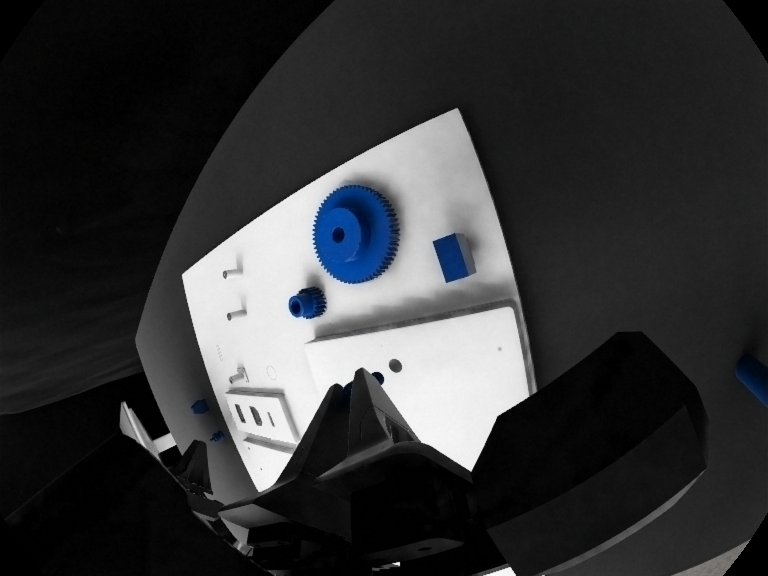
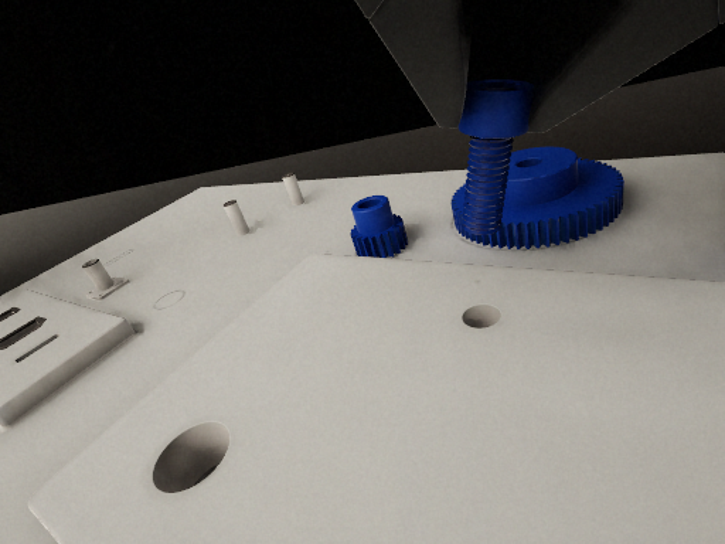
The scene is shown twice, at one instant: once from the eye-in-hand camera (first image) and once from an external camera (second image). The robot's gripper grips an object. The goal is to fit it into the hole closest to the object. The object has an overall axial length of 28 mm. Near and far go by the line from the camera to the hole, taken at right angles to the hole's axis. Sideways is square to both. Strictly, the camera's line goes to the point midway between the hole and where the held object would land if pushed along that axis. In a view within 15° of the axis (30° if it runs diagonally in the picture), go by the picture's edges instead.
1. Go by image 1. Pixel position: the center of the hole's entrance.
[395, 365]
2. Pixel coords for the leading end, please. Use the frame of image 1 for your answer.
[377, 378]
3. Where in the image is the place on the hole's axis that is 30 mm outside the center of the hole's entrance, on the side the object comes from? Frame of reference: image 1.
[367, 386]
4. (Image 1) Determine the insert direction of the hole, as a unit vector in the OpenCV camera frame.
[0.51, -0.15, 0.85]
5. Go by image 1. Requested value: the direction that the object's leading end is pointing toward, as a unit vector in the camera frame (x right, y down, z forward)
[0.34, -0.01, 0.94]
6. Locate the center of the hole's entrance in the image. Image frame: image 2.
[481, 315]
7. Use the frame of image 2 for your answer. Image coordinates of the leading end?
[480, 226]
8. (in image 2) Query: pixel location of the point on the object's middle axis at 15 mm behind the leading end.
[489, 157]
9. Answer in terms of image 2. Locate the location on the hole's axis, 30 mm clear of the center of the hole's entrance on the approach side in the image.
[462, 203]
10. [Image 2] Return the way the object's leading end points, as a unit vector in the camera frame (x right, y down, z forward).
[0.04, 0.85, 0.53]
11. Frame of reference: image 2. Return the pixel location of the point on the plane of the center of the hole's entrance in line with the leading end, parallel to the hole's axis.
[493, 313]
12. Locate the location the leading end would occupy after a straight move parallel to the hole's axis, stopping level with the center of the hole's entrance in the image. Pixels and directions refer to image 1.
[398, 363]
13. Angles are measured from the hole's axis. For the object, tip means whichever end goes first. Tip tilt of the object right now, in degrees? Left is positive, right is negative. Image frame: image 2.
+14°
